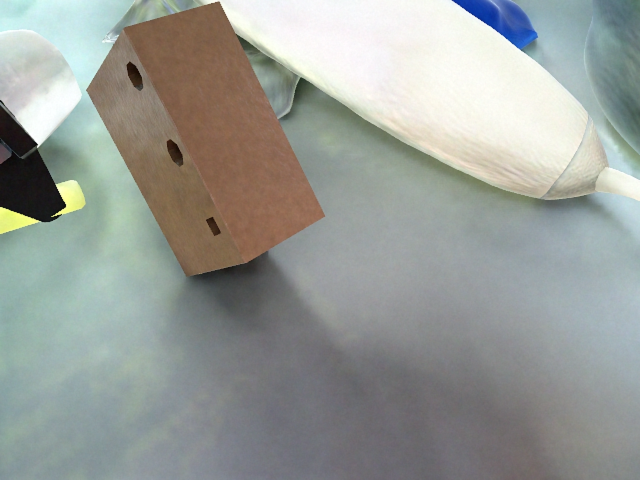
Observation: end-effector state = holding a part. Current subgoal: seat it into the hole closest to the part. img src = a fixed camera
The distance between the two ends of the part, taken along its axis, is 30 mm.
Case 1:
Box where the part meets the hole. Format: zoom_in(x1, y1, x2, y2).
zoom_in(0, 80, 260, 340)
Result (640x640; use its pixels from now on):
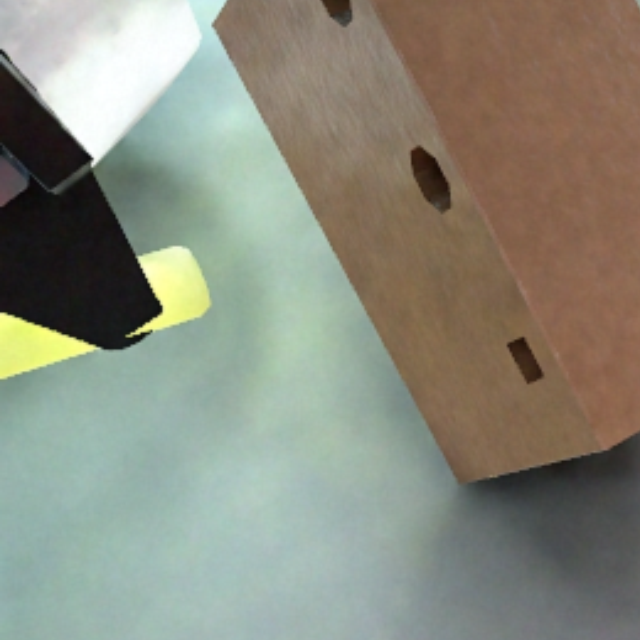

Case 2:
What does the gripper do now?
Tilt the part's rear end 6.2° down in the image and 5.2° away from the camera, pivoting on its leading end. Then guide it straight in.
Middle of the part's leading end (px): (201, 277)
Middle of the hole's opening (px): (430, 179)
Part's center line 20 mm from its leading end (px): (29, 329)
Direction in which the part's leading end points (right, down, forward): [0.70, -0.34, 0.63]
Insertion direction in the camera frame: [0.72, -0.44, 0.54]
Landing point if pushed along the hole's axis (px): (430, 179)
